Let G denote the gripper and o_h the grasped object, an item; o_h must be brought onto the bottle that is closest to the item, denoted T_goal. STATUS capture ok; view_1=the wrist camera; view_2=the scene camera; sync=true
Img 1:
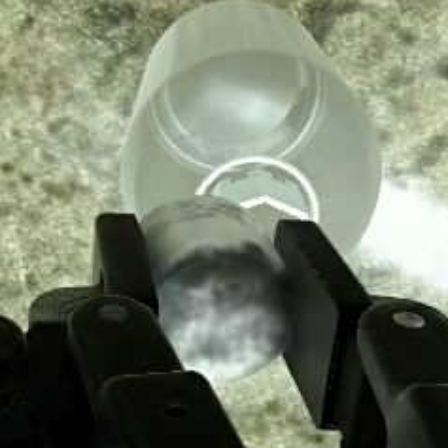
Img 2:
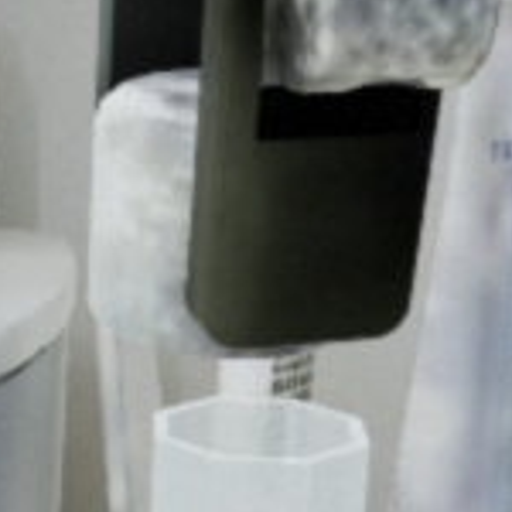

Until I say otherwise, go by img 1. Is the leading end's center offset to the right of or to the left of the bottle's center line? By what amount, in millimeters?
Left, 12 mm

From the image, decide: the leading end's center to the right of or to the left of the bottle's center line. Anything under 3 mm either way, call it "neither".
Left

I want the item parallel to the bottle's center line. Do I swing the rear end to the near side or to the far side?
Near side

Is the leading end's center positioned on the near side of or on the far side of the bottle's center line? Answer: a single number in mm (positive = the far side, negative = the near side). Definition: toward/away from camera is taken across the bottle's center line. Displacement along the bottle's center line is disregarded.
-2

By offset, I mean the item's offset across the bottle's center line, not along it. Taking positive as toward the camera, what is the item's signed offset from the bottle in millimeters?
+2 mm

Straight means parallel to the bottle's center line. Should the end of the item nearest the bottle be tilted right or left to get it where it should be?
right

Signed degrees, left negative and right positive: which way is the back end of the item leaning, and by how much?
+9°
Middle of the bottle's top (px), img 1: [260, 251]
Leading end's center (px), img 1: [196, 264]
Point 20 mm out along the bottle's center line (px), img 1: [266, 291]
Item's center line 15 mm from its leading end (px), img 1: [210, 300]
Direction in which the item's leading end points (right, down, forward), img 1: [0.01, -0.35, 0.94]
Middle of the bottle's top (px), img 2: [259, 426]
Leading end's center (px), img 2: [220, 303]
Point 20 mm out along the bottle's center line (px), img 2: [273, 232]
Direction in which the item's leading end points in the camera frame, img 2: [-0.04, 0.86, 0.50]
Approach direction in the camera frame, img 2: [-0.03, 0.94, 0.35]
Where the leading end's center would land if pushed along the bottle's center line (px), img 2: [215, 393]
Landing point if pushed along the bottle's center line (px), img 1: [197, 245]

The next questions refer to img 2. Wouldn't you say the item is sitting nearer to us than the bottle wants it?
No

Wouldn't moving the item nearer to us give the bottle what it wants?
Yes
